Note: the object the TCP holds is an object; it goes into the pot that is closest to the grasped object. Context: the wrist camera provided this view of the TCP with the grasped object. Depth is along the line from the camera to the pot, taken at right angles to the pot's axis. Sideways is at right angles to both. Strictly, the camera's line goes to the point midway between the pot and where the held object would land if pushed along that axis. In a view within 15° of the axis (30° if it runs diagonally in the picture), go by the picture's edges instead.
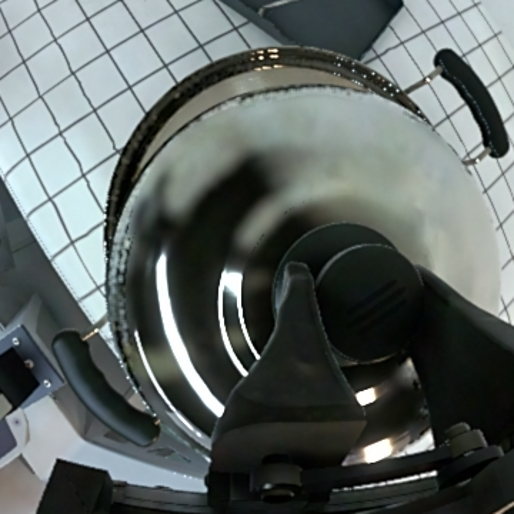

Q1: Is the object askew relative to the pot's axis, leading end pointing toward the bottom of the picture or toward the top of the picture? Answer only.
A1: down
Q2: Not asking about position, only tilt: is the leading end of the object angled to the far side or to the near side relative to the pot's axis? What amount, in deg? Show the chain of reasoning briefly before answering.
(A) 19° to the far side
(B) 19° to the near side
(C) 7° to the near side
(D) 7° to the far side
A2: If it were straight, the object would be seen about 21° from end-on
It's seen about 14° from end-on
Its back end leans 21 - 14 = 7° to the near side, so its leading end points to the far side
Answer: D
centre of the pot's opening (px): (307, 235)
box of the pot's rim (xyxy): [109, 49, 460, 413]
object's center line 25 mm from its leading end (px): (331, 292)
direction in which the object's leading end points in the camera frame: [0.02, 0.13, 0.99]
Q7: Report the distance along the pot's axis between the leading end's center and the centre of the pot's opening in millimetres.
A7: Unclear from this far: probably 9 to 31 mm. A closer look would settle it.
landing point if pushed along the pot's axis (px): (305, 279)
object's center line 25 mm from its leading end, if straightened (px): (336, 297)
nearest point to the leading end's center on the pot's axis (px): (320, 238)
